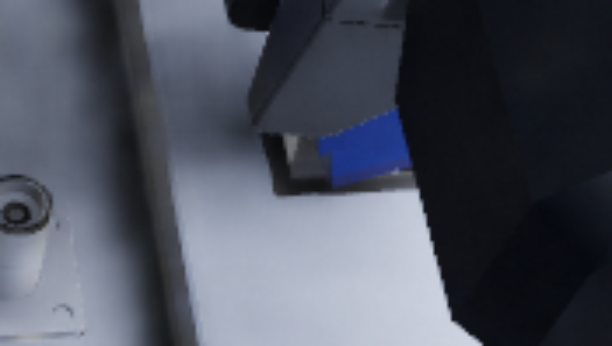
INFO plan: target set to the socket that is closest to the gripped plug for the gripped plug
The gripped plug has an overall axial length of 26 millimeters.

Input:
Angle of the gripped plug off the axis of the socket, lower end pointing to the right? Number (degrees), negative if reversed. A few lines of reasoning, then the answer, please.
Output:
Lower end at [386, 145]
10 mm back along its center line: [386, 96]
If it were straight, that would be at [400, 98]
The difference has a component of 14.1 px to the left
At about 8.31 px/mm, that's 14.1 / 8.31 = 1.7 mm
Its tail end leans asin(1.7 / 10) = 10° that way, so its lower end points to the right
Answer: 10
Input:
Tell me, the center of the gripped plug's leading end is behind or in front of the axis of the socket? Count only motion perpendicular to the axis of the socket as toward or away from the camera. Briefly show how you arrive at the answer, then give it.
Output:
Lower end at [386, 145], socket at [358, 139]
Gap along the axis ≈ 2.9 mm
Pushed straight in, it lands at [381, 158]
Its miss has a component of 11.4 px toward the viewer
Scale that way ≈ 6.65 px/mm
Offset = 11.4 / 6.65 = 1.7 mm
Answer: in front
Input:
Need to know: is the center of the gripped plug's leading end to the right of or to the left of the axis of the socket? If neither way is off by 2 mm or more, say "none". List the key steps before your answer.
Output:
Lower end at [386, 145], socket at [358, 139]
Gap along the axis ≈ 2.9 mm
Pushed straight in, it lands at [381, 158]
Its miss has a component of 28.0 px to the right
Scale that way ≈ 8.15 px/mm
Offset = 28.0 / 8.15 = 3.4 mm
Answer: right
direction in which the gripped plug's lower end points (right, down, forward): [-0.01, 0.65, 0.76]
